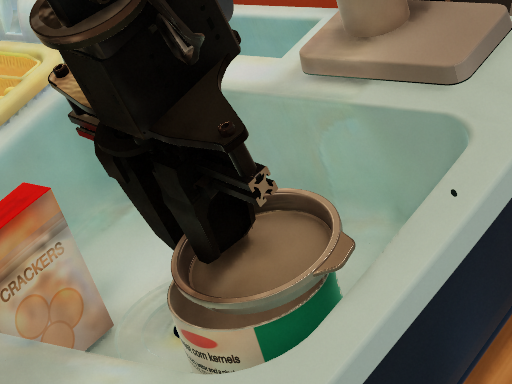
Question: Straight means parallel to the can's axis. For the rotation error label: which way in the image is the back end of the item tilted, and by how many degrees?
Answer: Left, 3°
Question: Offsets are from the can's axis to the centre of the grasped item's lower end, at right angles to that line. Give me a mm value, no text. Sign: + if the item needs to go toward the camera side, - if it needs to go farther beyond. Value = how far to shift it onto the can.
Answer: -1.4
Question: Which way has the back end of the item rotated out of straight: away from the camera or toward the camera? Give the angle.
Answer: Toward the camera, 3°
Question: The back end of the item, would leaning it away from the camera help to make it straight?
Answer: Yes
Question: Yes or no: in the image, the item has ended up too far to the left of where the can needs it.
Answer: No
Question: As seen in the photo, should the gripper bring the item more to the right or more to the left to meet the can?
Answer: It should bring it more to the left.
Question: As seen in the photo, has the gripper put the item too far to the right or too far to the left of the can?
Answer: It has put it too far to the right.
